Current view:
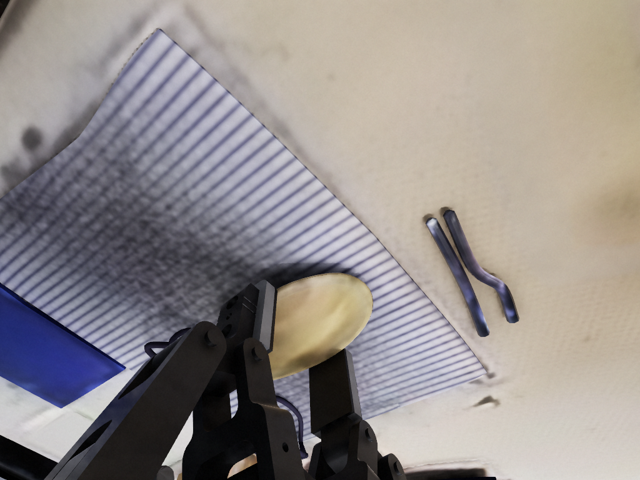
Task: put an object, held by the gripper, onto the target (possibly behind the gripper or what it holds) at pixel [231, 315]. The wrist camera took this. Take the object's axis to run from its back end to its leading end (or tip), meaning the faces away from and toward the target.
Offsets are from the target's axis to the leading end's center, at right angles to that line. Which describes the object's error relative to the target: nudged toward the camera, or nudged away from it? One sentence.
It's nudged toward the camera.
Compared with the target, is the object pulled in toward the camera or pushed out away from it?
Pulled in
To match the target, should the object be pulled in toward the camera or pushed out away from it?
Pushed out
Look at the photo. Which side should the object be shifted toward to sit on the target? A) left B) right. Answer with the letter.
A
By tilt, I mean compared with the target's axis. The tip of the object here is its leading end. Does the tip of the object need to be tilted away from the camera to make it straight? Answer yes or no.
no
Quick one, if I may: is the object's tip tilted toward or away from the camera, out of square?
Away
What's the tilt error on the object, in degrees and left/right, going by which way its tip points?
10° left
